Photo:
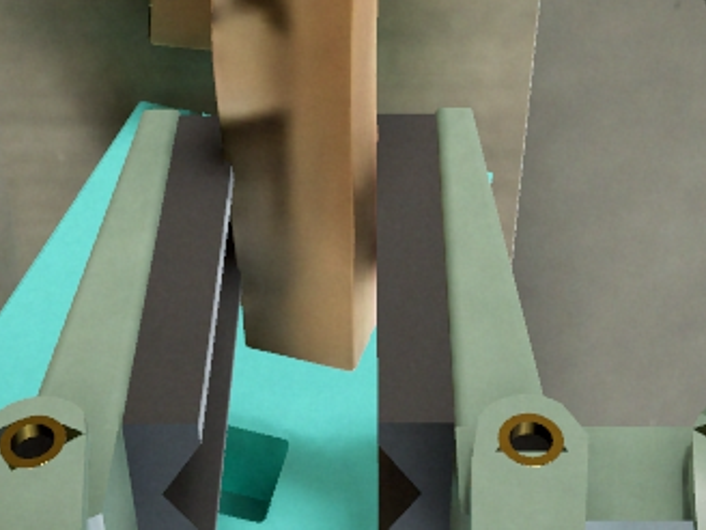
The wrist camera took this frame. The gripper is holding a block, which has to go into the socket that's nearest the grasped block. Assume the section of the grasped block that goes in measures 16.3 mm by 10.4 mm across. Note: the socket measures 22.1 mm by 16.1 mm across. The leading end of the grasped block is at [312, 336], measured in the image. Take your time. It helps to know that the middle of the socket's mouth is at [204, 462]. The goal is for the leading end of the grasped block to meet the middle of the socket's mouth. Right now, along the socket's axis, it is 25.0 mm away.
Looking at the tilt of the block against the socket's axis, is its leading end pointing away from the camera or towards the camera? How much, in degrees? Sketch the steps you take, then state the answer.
If it were straight, the block would be seen about 47° from end-on
It's seen about 44° from end-on
Its back end leans 47 - 44 = 3° towards the camera, so its leading end points away from the camera
So: away, 3°

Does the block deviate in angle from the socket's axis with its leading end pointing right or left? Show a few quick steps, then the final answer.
Leading end at [312, 336]
50 mm back along its center line: [299, 27]
If it were straight, that would be at [344, 17]
The difference has a component of 44.1 px left
At about 8.57 px/mm, that's 44.1 / 8.57 = 5.1 mm
Its back end leans asin(5.1 / 50) = 6° that way, so its leading end points right
So: right

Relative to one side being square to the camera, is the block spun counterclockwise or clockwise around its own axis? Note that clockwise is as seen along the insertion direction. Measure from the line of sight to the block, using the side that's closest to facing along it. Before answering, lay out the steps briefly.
Across its leading end, its midline runs from [257, 322] to [368, 351]
Square to the camera, that would run from [252, 339] to [371, 333]
So it's rolled about 23° clockwise
So: clockwise

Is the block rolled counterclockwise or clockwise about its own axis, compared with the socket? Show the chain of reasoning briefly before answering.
Across its leading end, its midline runs from [257, 322] to [368, 351]
Matched to the socket, that would run from [254, 327] to [370, 345]
So it's rolled about 8° clockwise
So: clockwise

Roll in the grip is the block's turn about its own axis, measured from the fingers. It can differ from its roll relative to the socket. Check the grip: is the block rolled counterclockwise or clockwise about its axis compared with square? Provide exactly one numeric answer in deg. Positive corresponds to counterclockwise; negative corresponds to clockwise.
-20
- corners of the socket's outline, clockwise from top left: [150, 406], [293, 439], [263, 525], [111, 488]
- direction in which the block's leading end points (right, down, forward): [0.01, 0.84, 0.54]
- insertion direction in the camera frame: [-0.09, 0.86, 0.50]
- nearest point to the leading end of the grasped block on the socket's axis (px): [211, 331]
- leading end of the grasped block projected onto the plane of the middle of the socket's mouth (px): [299, 466]
